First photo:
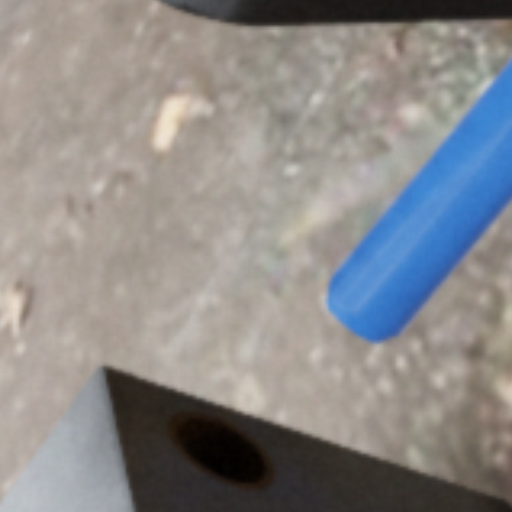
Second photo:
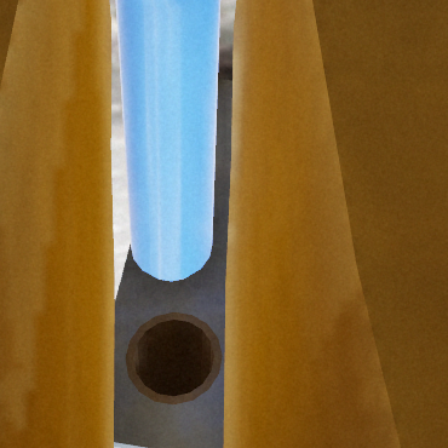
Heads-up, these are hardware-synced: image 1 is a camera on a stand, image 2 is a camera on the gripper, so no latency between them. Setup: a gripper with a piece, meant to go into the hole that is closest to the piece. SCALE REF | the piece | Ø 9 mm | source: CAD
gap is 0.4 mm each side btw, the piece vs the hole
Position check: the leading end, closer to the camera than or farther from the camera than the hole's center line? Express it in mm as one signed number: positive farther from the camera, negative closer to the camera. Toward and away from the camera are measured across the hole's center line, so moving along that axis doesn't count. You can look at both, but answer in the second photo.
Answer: 4.0
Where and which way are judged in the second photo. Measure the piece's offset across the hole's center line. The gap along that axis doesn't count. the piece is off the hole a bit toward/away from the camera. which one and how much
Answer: away, 4.0 mm
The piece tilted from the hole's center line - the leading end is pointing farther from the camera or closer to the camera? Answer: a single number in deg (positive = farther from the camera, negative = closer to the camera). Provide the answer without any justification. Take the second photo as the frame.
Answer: -4
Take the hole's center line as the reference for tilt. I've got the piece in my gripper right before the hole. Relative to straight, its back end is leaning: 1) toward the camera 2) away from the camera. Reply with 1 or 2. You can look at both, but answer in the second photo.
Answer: 2
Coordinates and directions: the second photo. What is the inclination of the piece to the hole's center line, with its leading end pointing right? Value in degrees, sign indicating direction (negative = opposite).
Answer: -1
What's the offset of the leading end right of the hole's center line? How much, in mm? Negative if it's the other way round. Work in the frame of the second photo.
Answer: 0.1
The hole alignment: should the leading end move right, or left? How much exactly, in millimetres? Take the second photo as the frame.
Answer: Left, 0.1 mm
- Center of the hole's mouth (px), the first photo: [222, 450]
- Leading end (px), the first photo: [354, 321]
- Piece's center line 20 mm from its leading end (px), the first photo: [477, 171]
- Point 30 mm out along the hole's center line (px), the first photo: [395, 214]
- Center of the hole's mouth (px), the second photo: [173, 356]
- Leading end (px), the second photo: [171, 254]
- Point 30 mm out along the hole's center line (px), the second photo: [169, 228]
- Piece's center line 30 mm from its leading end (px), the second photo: [169, 71]
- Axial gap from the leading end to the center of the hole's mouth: 17.9 mm
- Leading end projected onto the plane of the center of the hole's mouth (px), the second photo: [174, 327]
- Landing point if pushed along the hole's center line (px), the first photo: [254, 456]
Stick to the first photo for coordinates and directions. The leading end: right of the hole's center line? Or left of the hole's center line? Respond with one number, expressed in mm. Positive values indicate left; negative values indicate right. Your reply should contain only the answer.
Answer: -2.9
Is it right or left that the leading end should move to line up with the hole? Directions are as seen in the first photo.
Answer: Left
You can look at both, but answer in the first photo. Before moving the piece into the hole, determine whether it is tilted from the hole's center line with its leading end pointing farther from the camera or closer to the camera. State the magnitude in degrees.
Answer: Closer, 2°
